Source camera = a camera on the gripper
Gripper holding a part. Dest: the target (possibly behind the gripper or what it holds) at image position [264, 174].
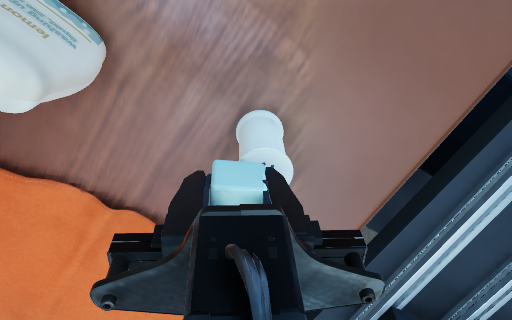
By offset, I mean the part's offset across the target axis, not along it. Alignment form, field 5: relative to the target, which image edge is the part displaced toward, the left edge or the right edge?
Left edge

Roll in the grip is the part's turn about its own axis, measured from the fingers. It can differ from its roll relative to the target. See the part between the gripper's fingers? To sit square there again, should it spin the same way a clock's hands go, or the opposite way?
It should spin the opposite way to a clock's hands, by 5°.

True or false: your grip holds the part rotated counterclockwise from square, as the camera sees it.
False

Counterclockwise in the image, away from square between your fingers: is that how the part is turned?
No
